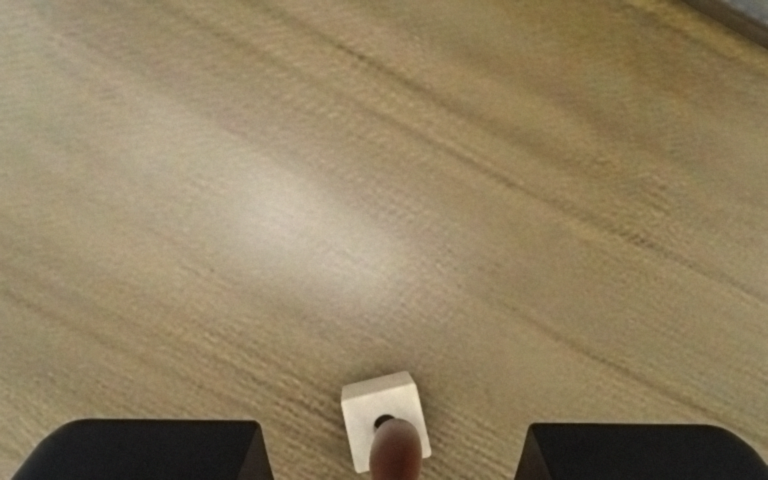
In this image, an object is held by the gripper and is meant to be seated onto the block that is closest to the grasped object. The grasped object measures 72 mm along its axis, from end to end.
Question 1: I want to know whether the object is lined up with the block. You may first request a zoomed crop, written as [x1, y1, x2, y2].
[300, 300, 480, 480]
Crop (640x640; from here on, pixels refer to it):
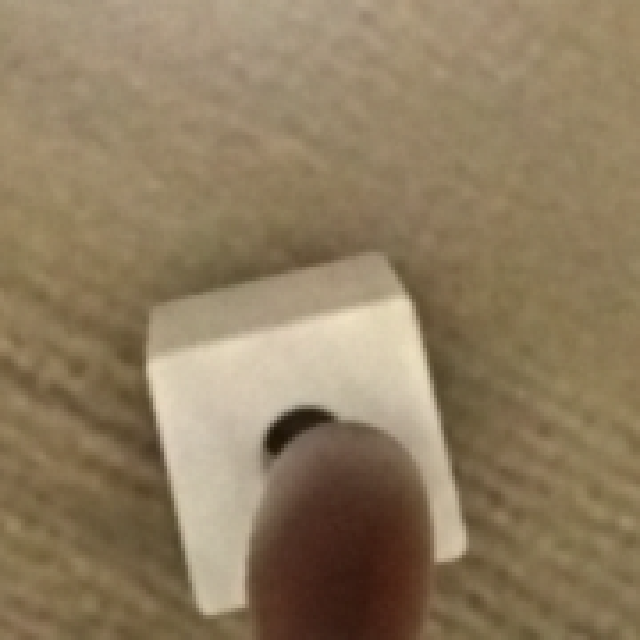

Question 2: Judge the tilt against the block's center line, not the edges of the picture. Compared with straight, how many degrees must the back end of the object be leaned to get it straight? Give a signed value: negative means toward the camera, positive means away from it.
-2°

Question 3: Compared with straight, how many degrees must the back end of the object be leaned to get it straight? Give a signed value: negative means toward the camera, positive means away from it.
-2°

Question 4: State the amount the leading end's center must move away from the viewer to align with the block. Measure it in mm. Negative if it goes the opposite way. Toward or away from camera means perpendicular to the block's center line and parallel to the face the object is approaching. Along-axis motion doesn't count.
-4.4

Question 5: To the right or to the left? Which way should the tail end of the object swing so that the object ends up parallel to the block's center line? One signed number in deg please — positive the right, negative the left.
+6

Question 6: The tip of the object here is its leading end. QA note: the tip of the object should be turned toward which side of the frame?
Left

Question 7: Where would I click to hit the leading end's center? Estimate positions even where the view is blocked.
(345, 499)

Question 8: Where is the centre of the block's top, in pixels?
(307, 458)

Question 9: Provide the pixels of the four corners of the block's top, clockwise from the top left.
(143, 357), (412, 293), (471, 557), (200, 626)

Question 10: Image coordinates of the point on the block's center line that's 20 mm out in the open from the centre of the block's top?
(321, 516)

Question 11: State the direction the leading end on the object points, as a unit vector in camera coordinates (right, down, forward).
[0.03, 0.01, 1.00]

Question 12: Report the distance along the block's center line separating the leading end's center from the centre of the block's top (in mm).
3.0 mm

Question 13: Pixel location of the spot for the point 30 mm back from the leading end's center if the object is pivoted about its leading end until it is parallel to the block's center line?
(374, 600)

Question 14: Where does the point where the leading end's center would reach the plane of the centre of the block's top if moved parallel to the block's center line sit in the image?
(342, 490)
